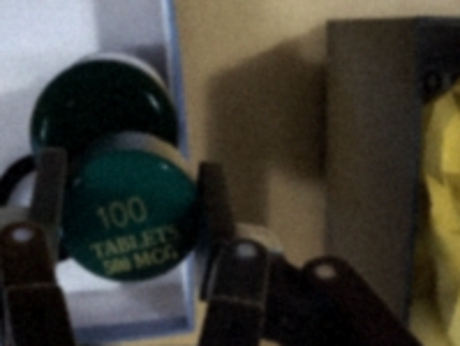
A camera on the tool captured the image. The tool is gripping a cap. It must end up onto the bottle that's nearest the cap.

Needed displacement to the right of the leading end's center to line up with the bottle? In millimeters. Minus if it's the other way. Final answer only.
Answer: -8.7
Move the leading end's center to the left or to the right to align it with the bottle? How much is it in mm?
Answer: Left, 8.7 mm
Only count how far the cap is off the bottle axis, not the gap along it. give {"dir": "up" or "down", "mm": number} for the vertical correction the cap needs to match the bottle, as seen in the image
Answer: {"dir": "up", "mm": 13.1}
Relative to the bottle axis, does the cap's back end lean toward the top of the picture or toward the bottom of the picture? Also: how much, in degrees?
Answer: Down, 10 degrees
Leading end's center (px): (129, 196)
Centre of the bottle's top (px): (100, 146)
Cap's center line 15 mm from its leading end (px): (129, 217)
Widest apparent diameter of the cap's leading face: 136 px
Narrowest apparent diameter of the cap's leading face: 124 px
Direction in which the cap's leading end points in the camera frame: [0.01, -0.23, 0.97]
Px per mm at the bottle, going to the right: 3.3
